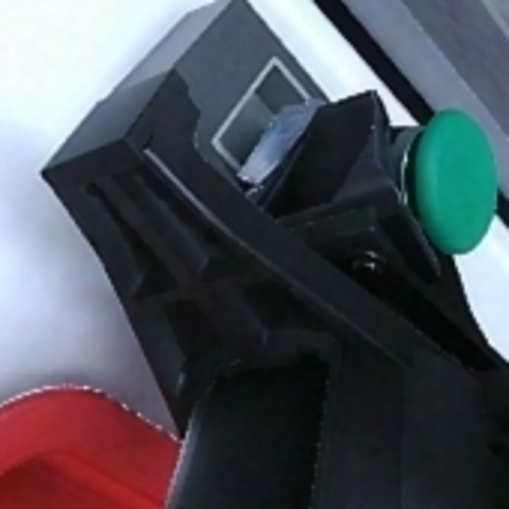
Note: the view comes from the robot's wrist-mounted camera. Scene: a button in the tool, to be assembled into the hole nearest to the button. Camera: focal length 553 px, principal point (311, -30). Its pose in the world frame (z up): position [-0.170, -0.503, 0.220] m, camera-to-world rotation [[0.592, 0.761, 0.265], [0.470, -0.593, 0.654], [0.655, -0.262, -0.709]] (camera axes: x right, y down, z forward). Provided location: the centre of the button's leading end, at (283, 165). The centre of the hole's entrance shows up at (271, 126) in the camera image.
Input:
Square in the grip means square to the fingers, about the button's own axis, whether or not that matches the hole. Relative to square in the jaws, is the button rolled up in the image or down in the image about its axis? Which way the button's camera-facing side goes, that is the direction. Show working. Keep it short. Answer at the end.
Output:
Across its leading end, its midline runs from (261, 201) to (302, 131)
Square in the fingers, that would run from (259, 198) to (304, 134)
So it's rolled about 6° down in the image
Answer: Down
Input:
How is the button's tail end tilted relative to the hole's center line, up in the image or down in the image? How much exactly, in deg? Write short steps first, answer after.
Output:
Leading end at (283, 165)
50 mm back along its center line: (395, 173)
If it were straight, that would be at (387, 162)
The difference has a component of 11.6 px down in the image
At about 3.58 px/mm, that's 11.6 / 3.58 = 3.2 mm
Its tail end leans asin(3.2 / 50) = 4° that way, so its leading end points up in the image
Answer: 4 deg down
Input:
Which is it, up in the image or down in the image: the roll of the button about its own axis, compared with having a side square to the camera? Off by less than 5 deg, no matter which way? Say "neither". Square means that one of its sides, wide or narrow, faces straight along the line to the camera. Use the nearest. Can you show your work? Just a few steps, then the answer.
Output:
Across its leading end, its midline runs from (261, 201) to (302, 131)
Square to the camera, that would run from (279, 210) to (286, 121)
So it's rolled about 35° up in the image
Answer: Up
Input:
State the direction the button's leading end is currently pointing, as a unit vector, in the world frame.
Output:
[-0.09, 0.00, -1.00]
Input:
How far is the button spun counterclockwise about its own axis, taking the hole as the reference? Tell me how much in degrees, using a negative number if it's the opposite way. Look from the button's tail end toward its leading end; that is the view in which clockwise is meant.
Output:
1
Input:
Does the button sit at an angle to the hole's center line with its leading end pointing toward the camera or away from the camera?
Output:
Toward
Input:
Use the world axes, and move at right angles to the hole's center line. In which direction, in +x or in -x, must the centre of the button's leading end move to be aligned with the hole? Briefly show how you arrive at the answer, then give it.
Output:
Move down in the image ≈ -13.9 mm, along [0.68, -0.73, 0.00]
Move away from the camera ≈ 2.7 mm, along [0.73, 0.68, 0.00]
x: -13.9 × 0.68 + 2.7 × 0.73 = -7.5 mm
Answer: -x
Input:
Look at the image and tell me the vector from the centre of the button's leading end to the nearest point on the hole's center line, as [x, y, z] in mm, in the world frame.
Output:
[-7.5, 12.0, 0.0]
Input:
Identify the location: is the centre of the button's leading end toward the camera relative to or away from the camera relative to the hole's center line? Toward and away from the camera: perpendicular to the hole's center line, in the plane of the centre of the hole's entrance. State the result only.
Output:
Toward
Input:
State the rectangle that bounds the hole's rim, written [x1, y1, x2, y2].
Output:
[217, 62, 318, 196]
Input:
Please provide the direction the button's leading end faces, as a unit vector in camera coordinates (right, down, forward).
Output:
[-0.70, 0.19, 0.68]
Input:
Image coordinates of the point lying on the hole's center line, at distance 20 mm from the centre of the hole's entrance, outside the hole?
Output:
(305, 123)
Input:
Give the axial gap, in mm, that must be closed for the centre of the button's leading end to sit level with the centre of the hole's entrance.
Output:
9.4 mm
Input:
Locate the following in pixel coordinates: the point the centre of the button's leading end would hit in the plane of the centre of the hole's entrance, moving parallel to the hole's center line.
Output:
(267, 165)
